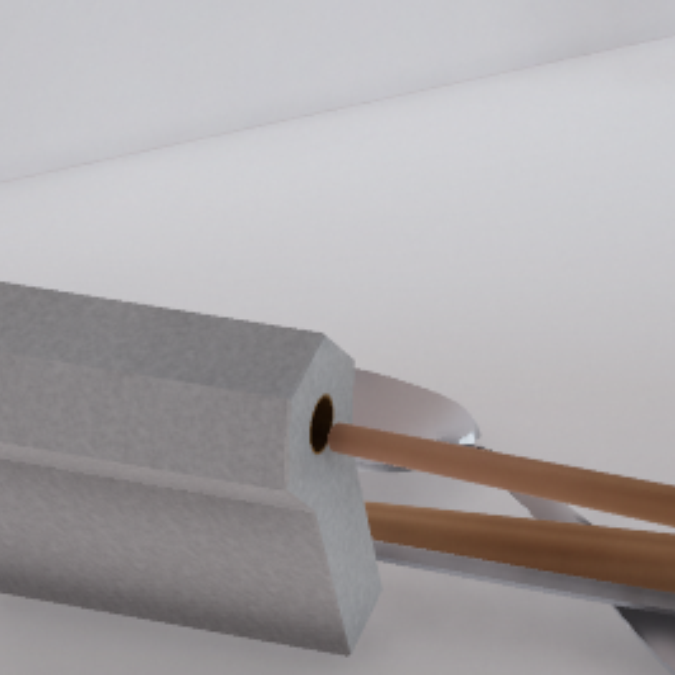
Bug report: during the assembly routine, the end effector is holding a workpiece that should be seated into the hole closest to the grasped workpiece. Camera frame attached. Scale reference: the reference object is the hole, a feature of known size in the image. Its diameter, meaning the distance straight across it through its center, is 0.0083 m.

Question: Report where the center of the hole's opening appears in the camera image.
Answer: (321, 424)
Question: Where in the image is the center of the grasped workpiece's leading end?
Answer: (332, 436)
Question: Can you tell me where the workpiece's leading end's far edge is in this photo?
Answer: (337, 437)
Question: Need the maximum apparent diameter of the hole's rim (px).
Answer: 56
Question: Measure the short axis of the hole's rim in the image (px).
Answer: 20
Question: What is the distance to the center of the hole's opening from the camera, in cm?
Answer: 80.7 cm
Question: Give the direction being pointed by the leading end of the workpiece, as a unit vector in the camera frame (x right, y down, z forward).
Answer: [-0.91, -0.17, 0.37]
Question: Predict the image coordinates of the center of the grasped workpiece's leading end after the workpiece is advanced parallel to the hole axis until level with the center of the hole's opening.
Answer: (321, 434)
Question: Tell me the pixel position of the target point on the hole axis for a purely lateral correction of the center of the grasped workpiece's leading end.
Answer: (332, 426)
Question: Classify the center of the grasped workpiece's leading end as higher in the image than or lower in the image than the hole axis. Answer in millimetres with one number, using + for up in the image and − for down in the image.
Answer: -1.5
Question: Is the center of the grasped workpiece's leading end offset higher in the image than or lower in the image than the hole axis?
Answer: lower
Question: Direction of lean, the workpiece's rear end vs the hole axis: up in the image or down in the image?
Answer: down
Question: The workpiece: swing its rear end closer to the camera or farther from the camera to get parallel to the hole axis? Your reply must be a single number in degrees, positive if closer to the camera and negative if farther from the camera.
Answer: -0.1
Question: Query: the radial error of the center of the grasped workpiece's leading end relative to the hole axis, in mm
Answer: 1.6
